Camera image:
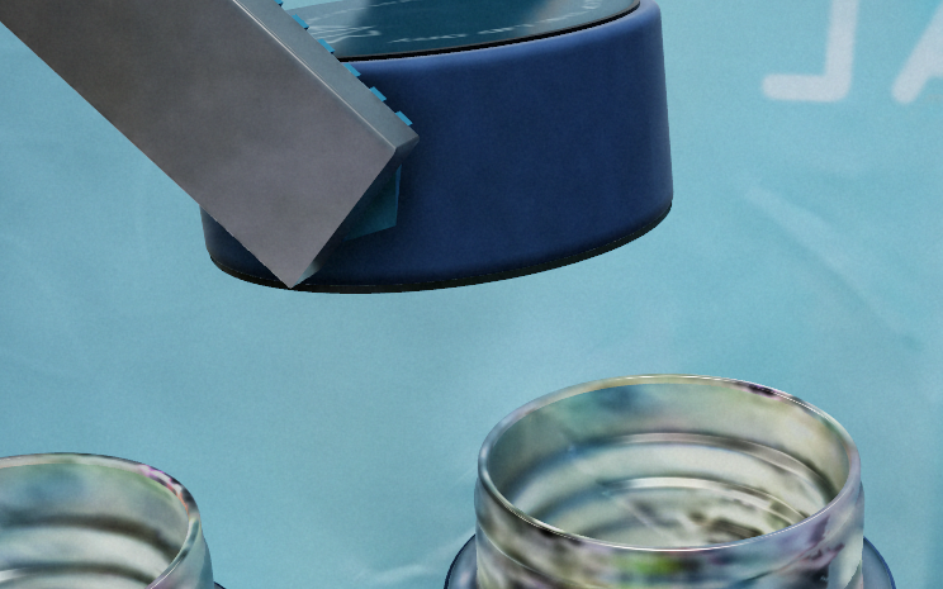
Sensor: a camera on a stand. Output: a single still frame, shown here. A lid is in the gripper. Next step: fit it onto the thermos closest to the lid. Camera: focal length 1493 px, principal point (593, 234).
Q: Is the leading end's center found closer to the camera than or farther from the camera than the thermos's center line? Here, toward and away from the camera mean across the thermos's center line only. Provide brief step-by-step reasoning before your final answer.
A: Leading end at (443, 217), thermos at (668, 450)
Gap along the axis ≈ 30.5 mm
Pushed straight on, it lands at (454, 418)
Its miss has a component of 38.9 px farther from the camera
Scale that way ≈ 3.23 px/mm
Offset = 38.9 / 3.23 = 12.0 mm
So: Farther
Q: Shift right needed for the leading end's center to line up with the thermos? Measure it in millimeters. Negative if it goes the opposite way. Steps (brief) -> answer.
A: Leading end at (443, 217), thermos at (668, 450)
Gap along the axis ≈ 30.5 mm
Pushed straight on, it lands at (454, 418)
Its miss has a component of 212.6 px left
Scale that way ≈ 7.14 px/mm
Offset = 212.6 / 7.14 = 29.8 mm
So: 29.8
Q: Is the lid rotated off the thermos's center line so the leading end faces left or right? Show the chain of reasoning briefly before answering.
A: Leading end at (443, 217)
20 mm back along its center line: (426, 73)
If it were straight, that would be at (435, 74)
The difference has a component of 9.4 px left
At about 7.55 px/mm, that's 9.4 / 7.55 = 1.2 mm
Its tail end leans asin(1.2 / 20) = 3° that way, so its leading end points right
So: Right
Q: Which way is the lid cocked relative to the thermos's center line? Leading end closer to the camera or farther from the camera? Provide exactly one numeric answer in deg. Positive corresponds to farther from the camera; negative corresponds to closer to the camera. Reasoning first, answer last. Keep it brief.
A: Leading end at (443, 217)
20 mm back along its center line: (426, 73)
If it were straight, that would be at (435, 74)
The difference has a component of 1.6 px farther from the camera
At about 1.76 px/mm, that's 1.6 / 1.76 = 0.9 mm
Its tail end leans asin(0.9 / 20) = 3° that way, so its leading end points closer to the camera
So: -3
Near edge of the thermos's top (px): (686, 551)
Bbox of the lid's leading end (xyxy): [208, 160, 672, 294]
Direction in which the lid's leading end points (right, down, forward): [0.08, 0.96, 0.28]
